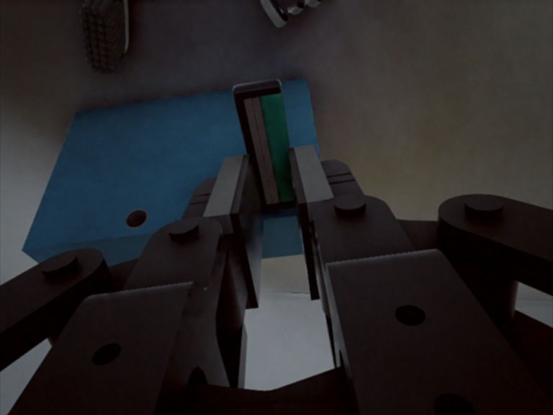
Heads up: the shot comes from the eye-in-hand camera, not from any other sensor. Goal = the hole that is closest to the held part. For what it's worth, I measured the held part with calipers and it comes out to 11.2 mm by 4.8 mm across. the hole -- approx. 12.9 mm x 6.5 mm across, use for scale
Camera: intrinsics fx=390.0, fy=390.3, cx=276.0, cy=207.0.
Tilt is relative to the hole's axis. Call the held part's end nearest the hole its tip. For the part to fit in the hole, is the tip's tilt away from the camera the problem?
No
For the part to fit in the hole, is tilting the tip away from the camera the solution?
Yes
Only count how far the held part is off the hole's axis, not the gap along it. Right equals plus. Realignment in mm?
2.6 mm
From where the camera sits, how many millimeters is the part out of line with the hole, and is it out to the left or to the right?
2.6 mm, to the left
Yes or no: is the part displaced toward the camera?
Yes
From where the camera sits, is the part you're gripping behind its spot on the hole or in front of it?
In front
